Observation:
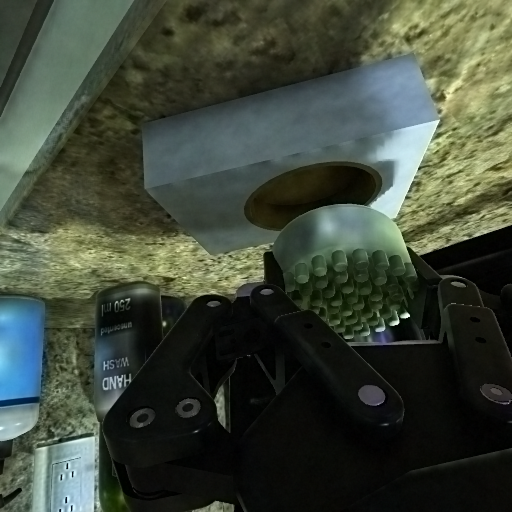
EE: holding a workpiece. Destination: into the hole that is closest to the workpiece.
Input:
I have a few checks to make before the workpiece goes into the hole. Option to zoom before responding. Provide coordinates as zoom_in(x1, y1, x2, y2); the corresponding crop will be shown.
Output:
zoom_in(190, 100, 440, 350)
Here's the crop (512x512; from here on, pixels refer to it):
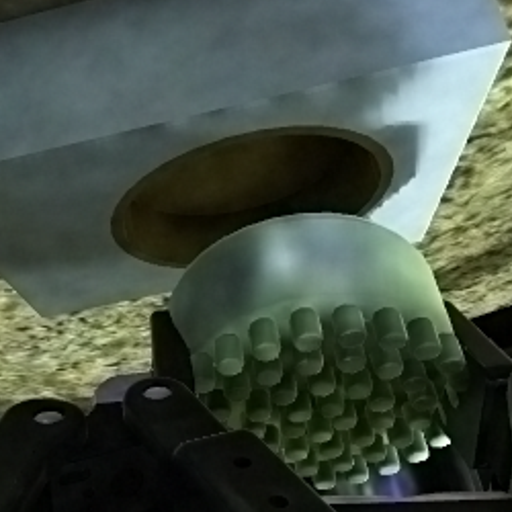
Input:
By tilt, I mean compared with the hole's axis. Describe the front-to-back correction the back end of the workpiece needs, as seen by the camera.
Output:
Leaning away from the camera
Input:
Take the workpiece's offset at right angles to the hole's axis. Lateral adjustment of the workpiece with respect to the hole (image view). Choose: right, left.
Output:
Left
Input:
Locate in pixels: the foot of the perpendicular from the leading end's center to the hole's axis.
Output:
(268, 296)
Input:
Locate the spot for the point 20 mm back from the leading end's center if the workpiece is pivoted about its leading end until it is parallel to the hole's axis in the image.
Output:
(312, 380)
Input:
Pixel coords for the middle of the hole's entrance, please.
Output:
(249, 209)
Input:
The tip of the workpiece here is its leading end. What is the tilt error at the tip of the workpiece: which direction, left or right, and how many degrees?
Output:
Right, 2°
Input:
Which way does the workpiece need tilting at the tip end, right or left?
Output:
Left
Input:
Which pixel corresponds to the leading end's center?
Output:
(293, 299)
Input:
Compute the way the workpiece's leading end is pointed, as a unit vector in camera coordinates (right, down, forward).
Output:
[-0.01, -0.78, 0.63]
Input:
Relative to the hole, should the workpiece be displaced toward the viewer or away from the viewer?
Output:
Toward the viewer
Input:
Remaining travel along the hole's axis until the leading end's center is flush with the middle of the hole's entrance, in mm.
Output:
22.8 mm
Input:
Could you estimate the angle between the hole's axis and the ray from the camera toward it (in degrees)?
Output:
64
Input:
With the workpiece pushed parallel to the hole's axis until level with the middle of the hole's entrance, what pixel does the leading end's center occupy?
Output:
(273, 214)
